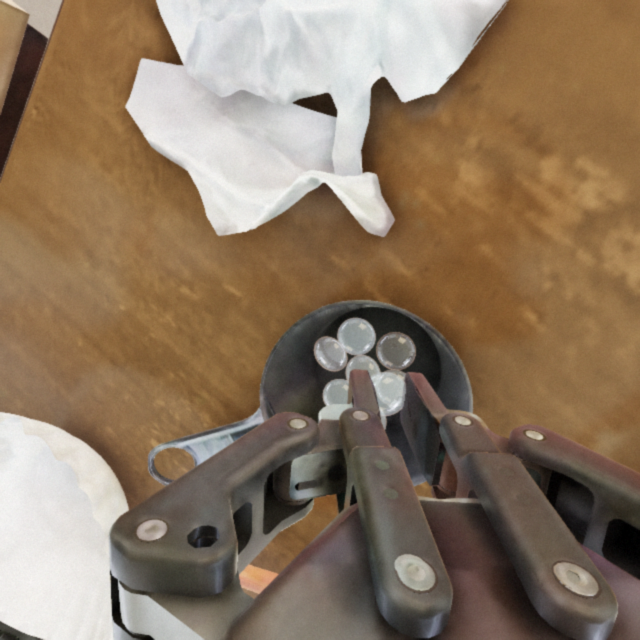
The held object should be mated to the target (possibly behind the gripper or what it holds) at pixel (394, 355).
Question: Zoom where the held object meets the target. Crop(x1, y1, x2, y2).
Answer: crop(340, 320, 440, 420)
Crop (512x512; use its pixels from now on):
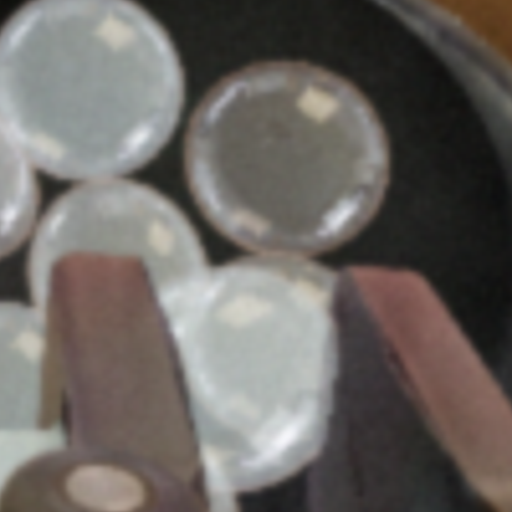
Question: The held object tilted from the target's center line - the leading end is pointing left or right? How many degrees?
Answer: left, 17°
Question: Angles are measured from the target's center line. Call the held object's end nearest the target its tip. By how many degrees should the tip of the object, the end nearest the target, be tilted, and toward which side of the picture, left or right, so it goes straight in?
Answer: 17° to the right
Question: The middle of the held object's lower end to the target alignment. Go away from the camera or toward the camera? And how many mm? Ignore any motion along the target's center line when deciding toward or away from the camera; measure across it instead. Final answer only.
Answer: toward, 4 mm
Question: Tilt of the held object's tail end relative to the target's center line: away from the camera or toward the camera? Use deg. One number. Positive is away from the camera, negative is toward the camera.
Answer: 3
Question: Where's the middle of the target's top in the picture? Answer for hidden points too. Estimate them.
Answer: (279, 179)
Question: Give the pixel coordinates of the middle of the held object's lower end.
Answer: (218, 357)
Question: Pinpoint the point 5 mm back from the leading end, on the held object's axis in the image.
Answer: (227, 391)
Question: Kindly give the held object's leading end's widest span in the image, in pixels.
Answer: 228 px
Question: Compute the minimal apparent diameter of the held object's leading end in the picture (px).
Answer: 194 px
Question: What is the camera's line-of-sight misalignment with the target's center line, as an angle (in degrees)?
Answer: 20°
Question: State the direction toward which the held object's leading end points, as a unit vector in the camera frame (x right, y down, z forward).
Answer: [0.00, -0.37, 0.93]
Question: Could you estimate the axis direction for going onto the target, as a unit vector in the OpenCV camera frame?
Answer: [0.27, -0.25, 0.93]
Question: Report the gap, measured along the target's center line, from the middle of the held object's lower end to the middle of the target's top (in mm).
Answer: 33 mm
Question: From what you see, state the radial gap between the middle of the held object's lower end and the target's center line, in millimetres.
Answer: 4 mm
